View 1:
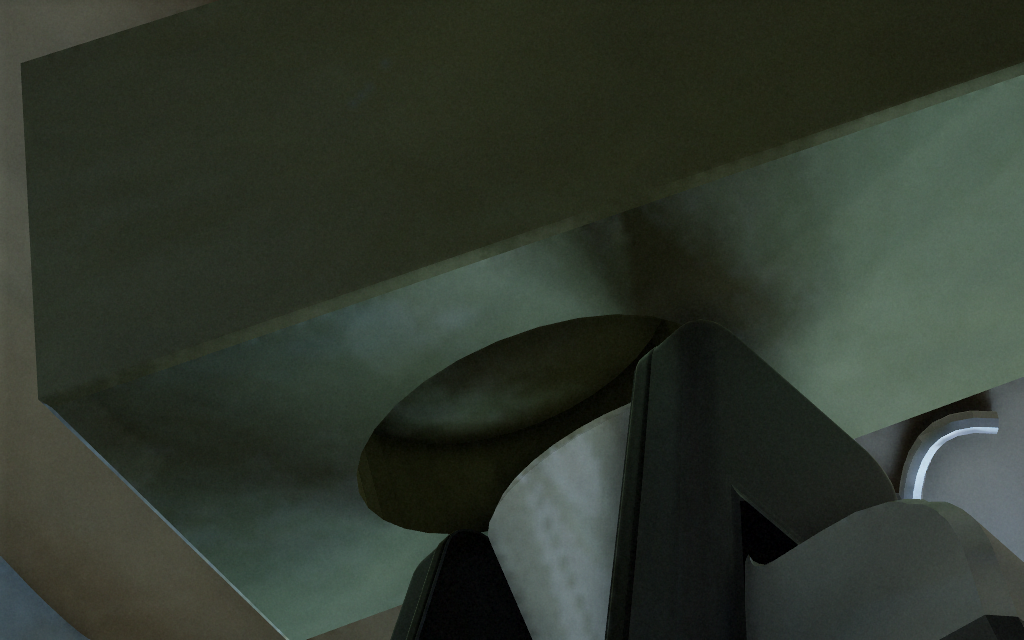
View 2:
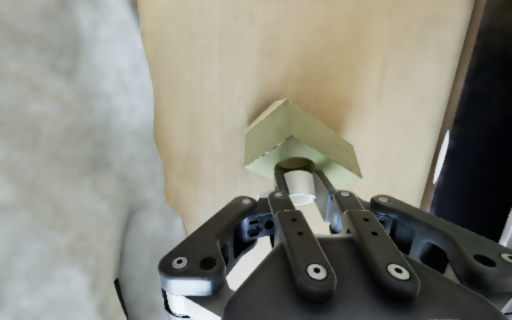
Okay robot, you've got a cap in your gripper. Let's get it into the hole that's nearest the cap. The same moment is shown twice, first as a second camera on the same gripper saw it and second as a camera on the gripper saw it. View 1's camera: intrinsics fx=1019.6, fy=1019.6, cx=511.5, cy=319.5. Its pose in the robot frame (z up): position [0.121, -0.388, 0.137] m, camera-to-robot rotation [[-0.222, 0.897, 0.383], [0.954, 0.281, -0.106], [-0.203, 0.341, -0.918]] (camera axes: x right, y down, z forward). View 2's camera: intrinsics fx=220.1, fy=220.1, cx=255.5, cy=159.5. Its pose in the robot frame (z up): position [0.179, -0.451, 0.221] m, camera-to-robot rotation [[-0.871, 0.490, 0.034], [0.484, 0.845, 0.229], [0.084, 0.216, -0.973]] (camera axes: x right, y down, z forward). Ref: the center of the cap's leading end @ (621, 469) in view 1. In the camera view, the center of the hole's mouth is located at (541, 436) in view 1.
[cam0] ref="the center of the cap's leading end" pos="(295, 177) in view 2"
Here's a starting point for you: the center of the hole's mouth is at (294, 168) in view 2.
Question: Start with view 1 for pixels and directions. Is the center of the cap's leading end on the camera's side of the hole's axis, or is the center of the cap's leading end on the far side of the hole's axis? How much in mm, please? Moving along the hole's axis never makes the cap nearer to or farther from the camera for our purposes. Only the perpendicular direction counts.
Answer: 5.0 mm to the far side

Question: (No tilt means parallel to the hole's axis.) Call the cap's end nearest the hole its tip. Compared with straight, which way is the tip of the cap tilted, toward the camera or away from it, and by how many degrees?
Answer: Toward the camera, 4°

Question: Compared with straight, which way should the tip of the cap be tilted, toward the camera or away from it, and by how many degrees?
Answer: Away from the camera, 4°
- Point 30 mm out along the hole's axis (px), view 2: (298, 205)
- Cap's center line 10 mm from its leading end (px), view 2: (296, 189)
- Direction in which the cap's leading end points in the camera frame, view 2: [-0.02, -0.88, 0.48]
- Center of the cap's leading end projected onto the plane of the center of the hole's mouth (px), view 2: (295, 173)
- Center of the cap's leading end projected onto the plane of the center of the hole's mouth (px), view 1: (607, 438)
